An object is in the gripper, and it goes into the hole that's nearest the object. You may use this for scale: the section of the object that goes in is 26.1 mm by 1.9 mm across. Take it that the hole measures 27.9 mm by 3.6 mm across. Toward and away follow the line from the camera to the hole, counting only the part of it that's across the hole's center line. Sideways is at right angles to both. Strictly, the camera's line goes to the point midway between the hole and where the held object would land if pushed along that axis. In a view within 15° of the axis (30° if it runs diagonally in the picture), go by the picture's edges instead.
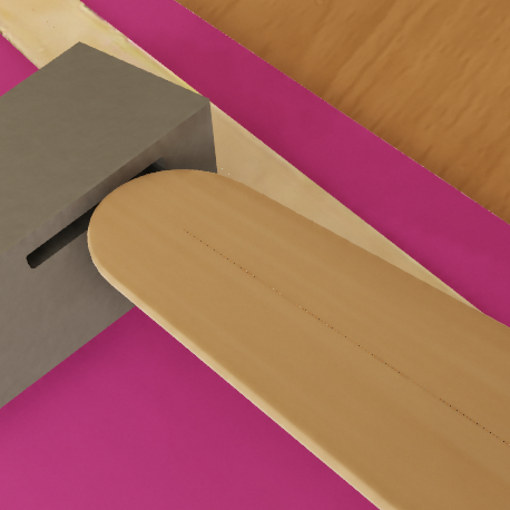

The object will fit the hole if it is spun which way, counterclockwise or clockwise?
counterclockwise
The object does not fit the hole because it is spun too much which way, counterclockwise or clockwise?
clockwise
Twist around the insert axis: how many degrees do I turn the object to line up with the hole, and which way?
10°, counterclockwise
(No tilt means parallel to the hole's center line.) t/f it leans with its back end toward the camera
false
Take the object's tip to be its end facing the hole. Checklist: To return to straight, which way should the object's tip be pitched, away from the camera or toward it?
The tip should be pitched 6° away from the camera.
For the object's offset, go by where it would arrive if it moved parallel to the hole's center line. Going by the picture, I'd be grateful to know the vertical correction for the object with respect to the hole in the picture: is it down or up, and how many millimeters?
Down, 4.7 mm
